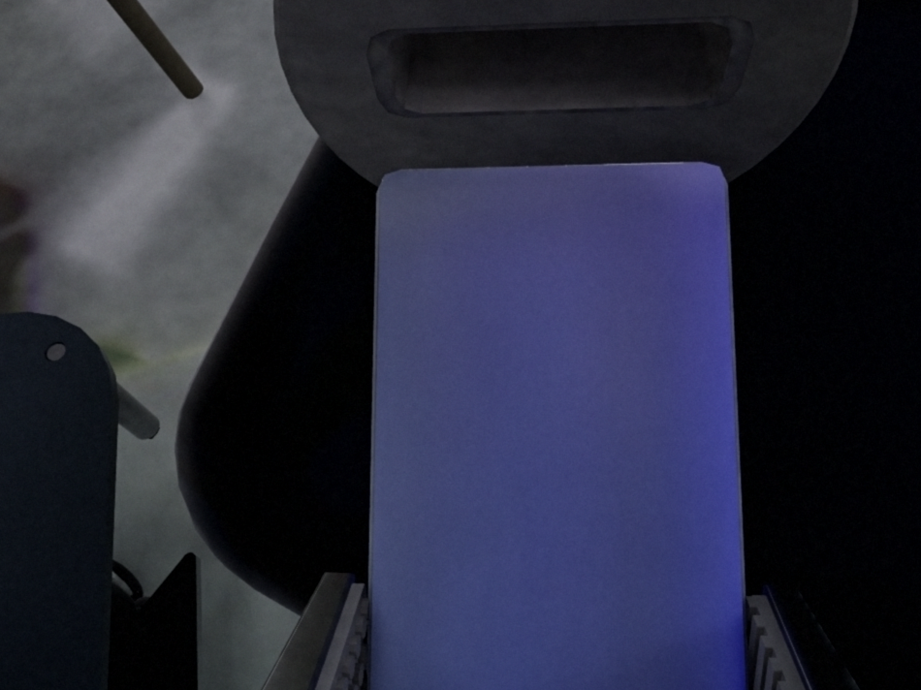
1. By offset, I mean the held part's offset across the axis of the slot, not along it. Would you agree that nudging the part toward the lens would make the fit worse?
No
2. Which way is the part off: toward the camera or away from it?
Away from the camera, 2.3 mm.
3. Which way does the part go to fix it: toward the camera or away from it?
Toward the camera, 2.3 mm.
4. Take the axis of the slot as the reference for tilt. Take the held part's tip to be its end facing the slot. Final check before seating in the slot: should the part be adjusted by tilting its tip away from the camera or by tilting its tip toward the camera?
It should be adjusted by tilting its tip 21° away from the camera.
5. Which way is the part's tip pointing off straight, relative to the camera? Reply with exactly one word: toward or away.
toward
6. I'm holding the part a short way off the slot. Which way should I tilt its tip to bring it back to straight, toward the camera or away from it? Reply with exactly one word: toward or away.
away
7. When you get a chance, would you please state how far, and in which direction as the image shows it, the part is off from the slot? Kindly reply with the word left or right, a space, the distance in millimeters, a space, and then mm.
left 1.7 mm
